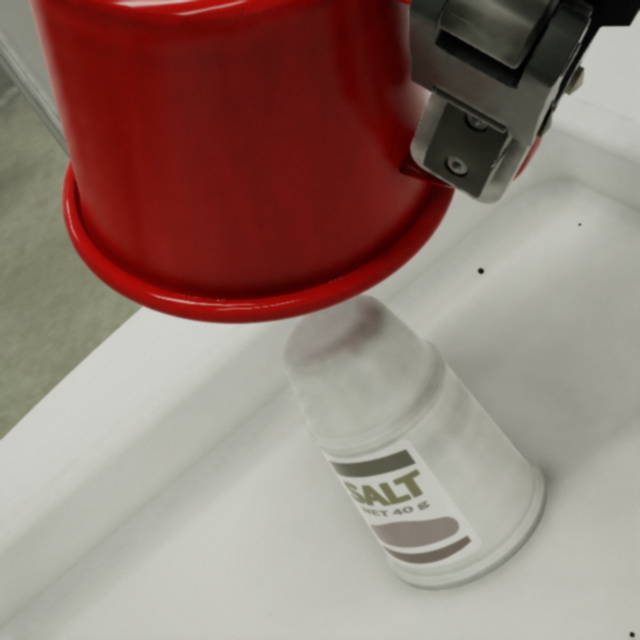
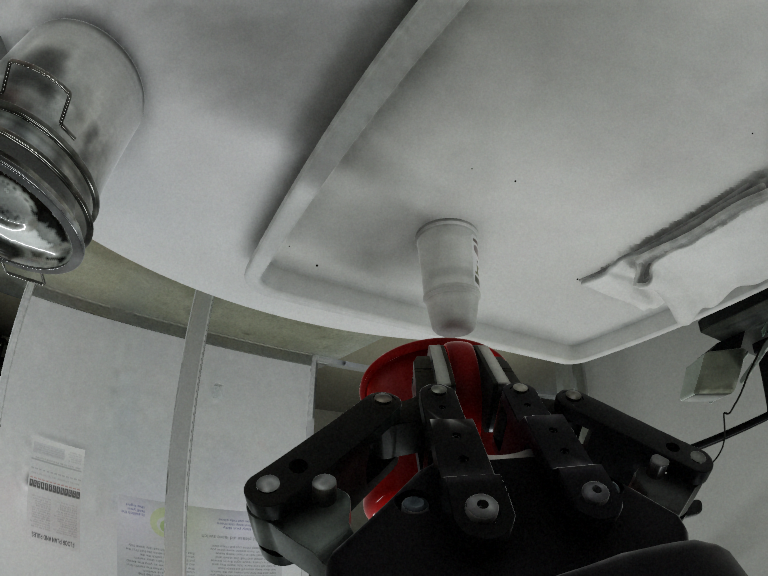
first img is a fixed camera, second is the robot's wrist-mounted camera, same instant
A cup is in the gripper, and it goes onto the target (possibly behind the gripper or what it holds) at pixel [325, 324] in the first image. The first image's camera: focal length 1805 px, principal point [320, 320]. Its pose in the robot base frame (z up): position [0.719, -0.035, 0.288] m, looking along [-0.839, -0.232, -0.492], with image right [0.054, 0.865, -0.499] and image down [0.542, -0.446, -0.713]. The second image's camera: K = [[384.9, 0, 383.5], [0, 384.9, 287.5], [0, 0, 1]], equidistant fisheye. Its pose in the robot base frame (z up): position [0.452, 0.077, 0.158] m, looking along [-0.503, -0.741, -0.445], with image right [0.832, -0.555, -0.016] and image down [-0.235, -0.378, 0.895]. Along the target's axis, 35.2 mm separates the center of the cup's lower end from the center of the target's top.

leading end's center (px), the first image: [261, 181]
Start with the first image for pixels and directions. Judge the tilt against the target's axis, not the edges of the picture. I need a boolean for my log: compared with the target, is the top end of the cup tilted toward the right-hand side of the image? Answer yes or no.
yes
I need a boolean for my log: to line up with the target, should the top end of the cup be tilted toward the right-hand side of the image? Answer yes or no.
no
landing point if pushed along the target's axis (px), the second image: [434, 334]
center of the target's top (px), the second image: [454, 332]
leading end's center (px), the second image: [436, 389]
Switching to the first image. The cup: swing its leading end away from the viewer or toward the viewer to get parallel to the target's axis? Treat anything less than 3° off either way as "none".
toward
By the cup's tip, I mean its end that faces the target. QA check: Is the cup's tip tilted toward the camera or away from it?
The tip is tilted 21° away from the camera.
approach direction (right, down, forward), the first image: [0.50, 0.71, 0.49]
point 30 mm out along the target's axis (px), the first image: [259, 231]
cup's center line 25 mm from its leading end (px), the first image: [246, 99]
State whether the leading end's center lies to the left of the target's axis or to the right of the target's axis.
right
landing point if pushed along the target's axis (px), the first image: [336, 291]
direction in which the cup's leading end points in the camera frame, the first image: [0.11, 0.67, 0.74]
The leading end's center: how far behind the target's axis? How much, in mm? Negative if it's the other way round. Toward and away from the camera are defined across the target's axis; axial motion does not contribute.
10
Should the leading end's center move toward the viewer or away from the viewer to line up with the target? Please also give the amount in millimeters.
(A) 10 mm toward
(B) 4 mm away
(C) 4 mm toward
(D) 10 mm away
A
